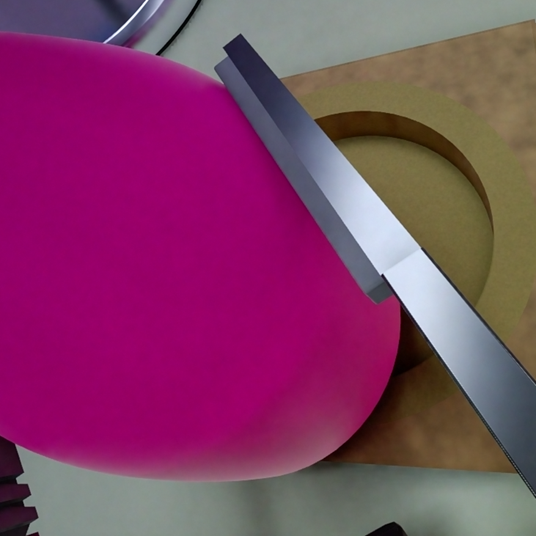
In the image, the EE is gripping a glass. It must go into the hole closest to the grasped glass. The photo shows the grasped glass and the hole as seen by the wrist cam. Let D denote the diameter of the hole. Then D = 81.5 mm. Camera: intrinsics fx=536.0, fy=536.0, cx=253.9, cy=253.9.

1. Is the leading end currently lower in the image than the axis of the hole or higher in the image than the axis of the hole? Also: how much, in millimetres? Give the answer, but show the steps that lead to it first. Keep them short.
Leading end at (251, 320), hole at (336, 239)
Gap along the axis ≈ 6.1 mm
Pushed straight in, it lands at (260, 324)
Its miss has a component of 76.1 px down in the image
Scale that way ≈ 3.38 px/mm
Offset = 76.1 / 3.38 = 22.5 mm
Answer: Lower, 22.5 mm
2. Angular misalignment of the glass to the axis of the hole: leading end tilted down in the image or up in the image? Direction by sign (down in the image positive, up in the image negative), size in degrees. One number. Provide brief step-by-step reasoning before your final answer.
Leading end at (251, 320)
50 mm back along its center line: (147, 268)
If it were straight, that would be at (148, 274)
The difference has a component of 6.3 px up in the image
At about 4.88 px/mm, that's 6.3 / 4.88 = 1.3 mm
Its back end leans asin(1.3 / 50) = 1° that way, so its leading end points down in the image
Answer: 1
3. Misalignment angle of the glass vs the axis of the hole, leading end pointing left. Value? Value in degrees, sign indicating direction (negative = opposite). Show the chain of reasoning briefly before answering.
Leading end at (251, 320)
50 mm back along its center line: (147, 268)
If it were straight, that would be at (148, 274)
The difference has a component of 1.8 px left
At about 4.31 px/mm, that's 1.8 / 4.31 = 0.4 mm
Its back end leans asin(0.4 / 50) = 0° that way
Answer: 0
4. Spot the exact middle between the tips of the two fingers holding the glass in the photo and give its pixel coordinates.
(74, 200)
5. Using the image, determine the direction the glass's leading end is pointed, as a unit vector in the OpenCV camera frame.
[0.41, 0.31, 0.86]
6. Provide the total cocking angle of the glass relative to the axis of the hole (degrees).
2 degrees
